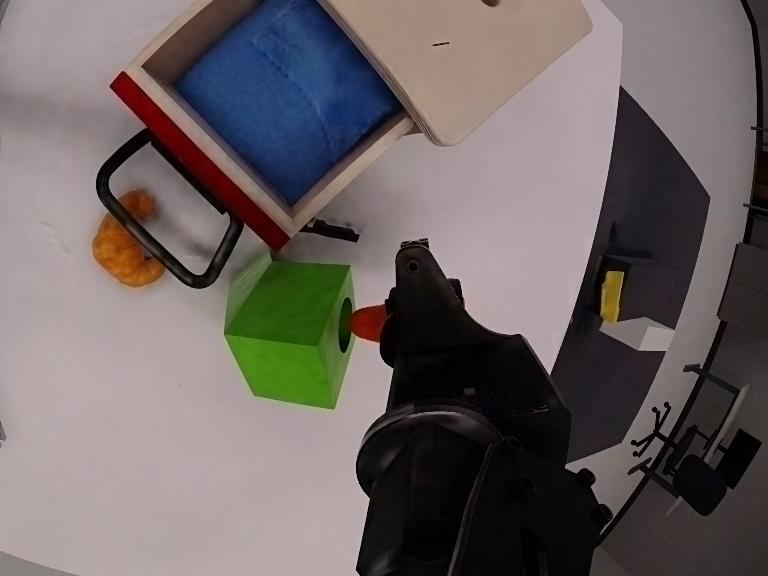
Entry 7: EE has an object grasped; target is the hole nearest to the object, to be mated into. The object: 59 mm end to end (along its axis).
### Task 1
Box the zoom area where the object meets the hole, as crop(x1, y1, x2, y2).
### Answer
crop(280, 260, 420, 400)
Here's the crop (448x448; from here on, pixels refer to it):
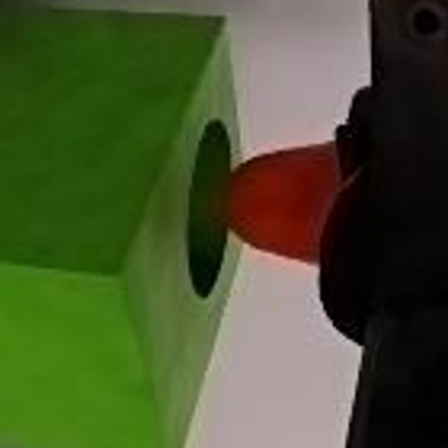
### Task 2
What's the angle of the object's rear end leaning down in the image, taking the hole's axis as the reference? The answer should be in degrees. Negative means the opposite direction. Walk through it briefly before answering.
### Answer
Leading end at (219, 198)
10 mm back along its center line: (279, 202)
If it were straight, that would be at (279, 203)
The difference has a component of 0.8 px up in the image
At about 6.19 px/mm, that's 0.8 / 6.19 = 0.1 mm
Its rear end leans asin(0.1 / 10) = 1° that way, so its leading end points down in the image
Answer: -1
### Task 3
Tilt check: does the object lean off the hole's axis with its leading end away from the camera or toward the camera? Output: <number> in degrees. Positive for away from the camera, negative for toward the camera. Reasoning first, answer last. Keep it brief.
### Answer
If it were straight, the object would be seen about 76° from end-on
It's seen about 78° from end-on
Its rear end leans 78 - 76 = 2° away from the camera, so its leading end points toward the camera
Answer: -2
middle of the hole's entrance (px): (210, 208)
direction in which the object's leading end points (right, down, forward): [-0.99, -0.06, 0.12]
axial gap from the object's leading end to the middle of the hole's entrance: 4.4 mm
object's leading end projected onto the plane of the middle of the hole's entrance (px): (193, 196)
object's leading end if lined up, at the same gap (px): (234, 211)
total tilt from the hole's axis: 2°
